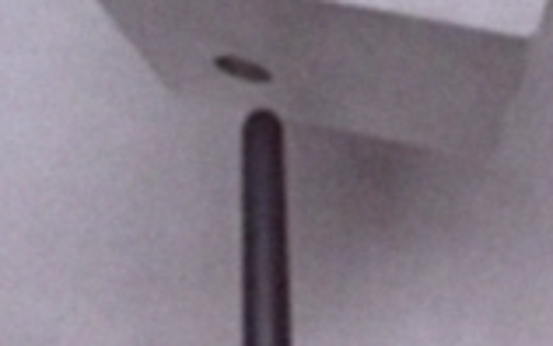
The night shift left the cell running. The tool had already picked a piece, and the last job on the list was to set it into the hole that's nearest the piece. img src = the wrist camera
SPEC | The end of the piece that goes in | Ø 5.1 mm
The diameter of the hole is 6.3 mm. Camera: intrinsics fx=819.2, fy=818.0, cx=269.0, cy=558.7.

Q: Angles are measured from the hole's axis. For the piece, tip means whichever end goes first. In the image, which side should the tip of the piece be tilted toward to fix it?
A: Right
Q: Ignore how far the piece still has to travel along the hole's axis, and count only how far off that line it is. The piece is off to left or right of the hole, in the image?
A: Right
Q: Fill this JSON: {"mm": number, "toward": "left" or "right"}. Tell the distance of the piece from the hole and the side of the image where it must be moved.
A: {"mm": 2.8, "toward": "left"}
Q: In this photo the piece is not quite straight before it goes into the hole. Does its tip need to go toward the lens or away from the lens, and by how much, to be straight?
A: Toward the lens, 8°
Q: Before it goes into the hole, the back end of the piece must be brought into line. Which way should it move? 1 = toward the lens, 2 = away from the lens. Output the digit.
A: 2
